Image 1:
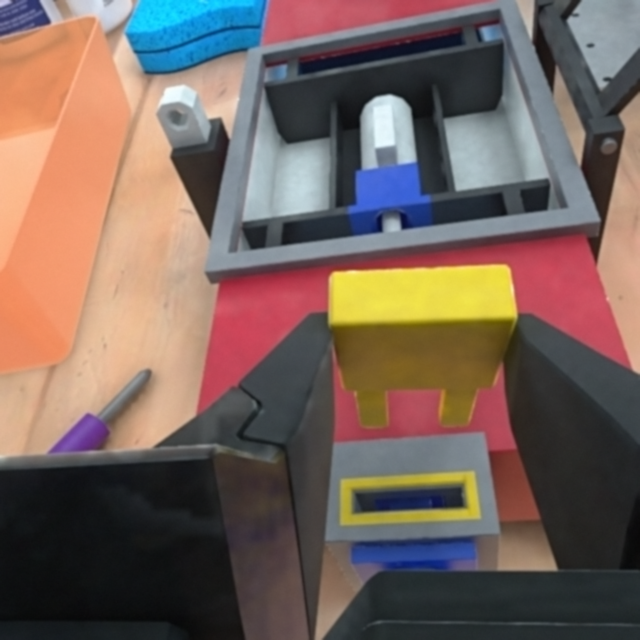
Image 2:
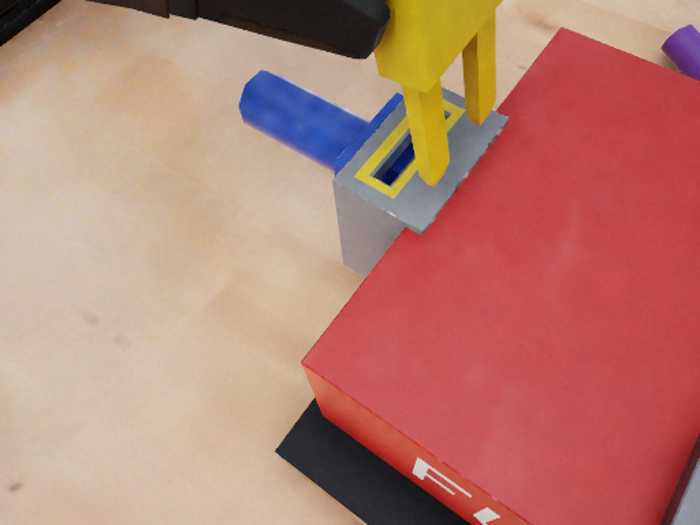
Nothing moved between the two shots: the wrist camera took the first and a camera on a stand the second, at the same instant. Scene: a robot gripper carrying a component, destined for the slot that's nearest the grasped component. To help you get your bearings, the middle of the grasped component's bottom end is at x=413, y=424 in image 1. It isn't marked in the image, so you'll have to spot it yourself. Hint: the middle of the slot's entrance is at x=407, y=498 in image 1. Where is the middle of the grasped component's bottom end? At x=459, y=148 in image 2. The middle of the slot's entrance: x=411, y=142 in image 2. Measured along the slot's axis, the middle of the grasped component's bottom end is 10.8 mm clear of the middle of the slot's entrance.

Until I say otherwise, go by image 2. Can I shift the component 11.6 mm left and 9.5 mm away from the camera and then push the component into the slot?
No. Swing the component's top 10° right, pivoting on its leading end. Then make that move, and slide it straight in.

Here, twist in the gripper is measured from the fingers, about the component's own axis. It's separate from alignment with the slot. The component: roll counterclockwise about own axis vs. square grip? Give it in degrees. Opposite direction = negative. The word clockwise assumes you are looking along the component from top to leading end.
-1

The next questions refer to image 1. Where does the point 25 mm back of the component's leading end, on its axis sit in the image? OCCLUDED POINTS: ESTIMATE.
x=415, y=383

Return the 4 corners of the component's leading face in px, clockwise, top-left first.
x=364, y=420, x=462, y=418, x=463, y=428, x=364, y=429

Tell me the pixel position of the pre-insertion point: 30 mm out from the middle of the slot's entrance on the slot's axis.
x=394, y=443

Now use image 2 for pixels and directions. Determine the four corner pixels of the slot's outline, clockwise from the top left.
x=429, y=102, x=451, y=112, x=390, y=186, x=368, y=174

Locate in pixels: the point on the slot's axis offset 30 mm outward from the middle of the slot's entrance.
x=417, y=48

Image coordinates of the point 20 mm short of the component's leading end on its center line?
x=453, y=84

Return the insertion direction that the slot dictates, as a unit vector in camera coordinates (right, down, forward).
[0.05, 0.47, 0.88]

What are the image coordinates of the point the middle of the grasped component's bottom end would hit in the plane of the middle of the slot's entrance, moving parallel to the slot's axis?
x=454, y=176

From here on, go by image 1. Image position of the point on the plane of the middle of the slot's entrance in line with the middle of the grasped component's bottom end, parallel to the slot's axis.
x=416, y=443

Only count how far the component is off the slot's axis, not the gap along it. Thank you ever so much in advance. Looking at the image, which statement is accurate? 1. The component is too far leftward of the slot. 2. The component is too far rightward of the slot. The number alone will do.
2
